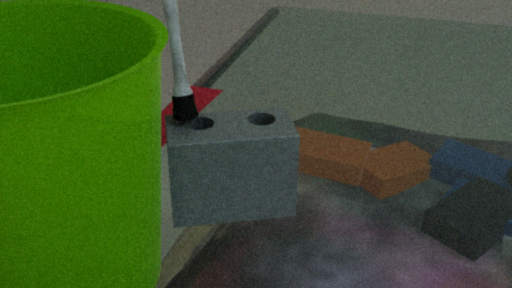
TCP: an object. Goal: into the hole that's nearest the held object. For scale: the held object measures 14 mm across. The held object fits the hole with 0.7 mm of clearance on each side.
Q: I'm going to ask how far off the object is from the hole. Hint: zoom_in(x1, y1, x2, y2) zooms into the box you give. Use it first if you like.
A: zoom_in(130, 10, 260, 140)
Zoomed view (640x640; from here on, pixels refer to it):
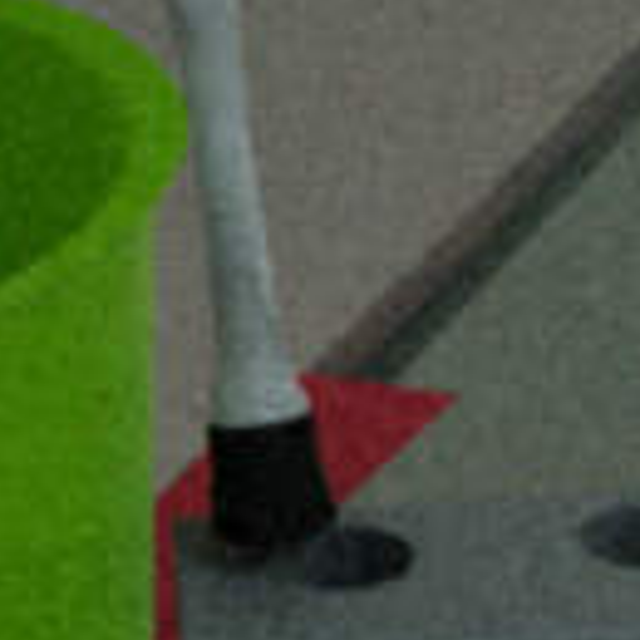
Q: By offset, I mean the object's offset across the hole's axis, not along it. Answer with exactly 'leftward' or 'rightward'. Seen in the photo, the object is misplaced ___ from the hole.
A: leftward
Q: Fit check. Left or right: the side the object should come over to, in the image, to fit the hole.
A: Right
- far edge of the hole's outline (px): (341, 525)
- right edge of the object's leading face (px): (340, 521)
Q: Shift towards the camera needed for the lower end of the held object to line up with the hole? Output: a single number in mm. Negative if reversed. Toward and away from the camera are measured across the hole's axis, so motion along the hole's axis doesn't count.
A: +1.5
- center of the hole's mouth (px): (343, 557)
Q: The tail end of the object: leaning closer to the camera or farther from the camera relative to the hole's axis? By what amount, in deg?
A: farther, 13.0°
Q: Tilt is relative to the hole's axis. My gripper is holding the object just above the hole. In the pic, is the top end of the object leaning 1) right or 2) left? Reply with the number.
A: 2
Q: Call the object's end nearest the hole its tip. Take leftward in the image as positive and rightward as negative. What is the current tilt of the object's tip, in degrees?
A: -5.0°
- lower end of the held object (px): (275, 530)
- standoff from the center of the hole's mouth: 3.0 mm
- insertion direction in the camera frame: [-0.01, 0.87, 0.49]
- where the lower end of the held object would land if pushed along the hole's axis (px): (276, 554)
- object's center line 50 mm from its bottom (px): (209, 68)
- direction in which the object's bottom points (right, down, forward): [0.10, 0.95, 0.29]
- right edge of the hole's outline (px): (415, 554)
